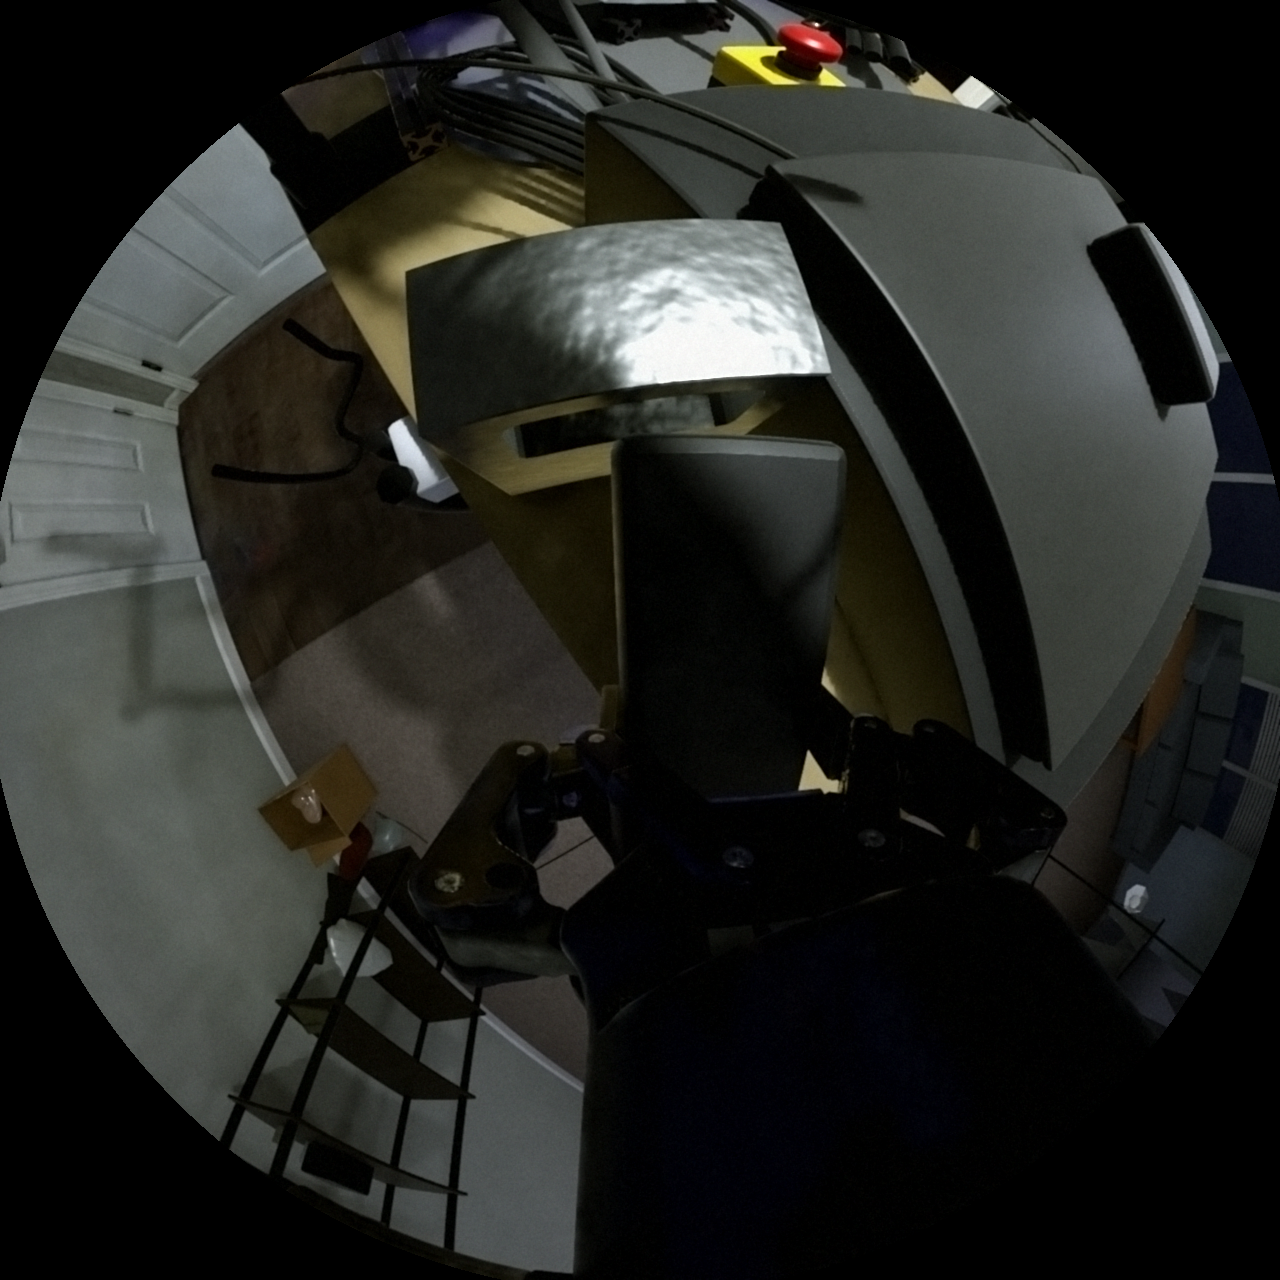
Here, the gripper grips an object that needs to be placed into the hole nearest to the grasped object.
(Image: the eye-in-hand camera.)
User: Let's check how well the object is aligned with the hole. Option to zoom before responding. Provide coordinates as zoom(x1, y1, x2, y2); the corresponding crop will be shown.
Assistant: zoom(340, 330, 970, 960)
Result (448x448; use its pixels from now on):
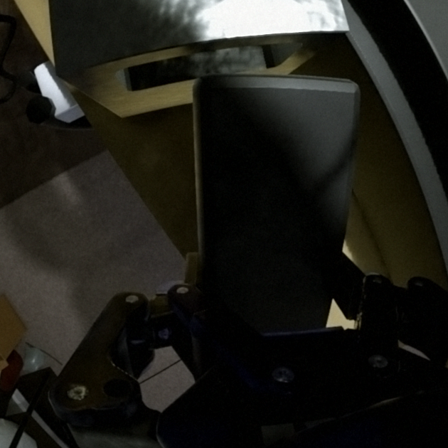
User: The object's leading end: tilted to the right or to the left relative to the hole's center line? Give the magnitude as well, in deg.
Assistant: Right, 11 deg
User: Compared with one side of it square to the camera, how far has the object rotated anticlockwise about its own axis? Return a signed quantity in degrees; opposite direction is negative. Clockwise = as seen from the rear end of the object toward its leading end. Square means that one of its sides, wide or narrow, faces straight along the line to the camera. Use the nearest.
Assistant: -16
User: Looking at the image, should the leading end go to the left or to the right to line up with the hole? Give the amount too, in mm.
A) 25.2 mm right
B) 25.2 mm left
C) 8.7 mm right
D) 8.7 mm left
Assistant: B
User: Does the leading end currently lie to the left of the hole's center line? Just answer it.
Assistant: No
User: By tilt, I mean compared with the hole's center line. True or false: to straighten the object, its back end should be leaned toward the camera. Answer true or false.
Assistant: true
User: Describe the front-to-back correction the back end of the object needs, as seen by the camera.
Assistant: Leaning toward the camera
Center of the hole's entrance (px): (208, 66)
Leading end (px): (274, 75)
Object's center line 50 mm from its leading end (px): (271, 191)
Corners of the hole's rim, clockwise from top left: (111, 71), (307, 41), (277, 67), (129, 92)
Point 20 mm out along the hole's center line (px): (217, 113)
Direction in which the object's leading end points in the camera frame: [-0.02, -0.91, -0.41]
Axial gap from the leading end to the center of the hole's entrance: 8.2 mm
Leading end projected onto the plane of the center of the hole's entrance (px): (270, 56)
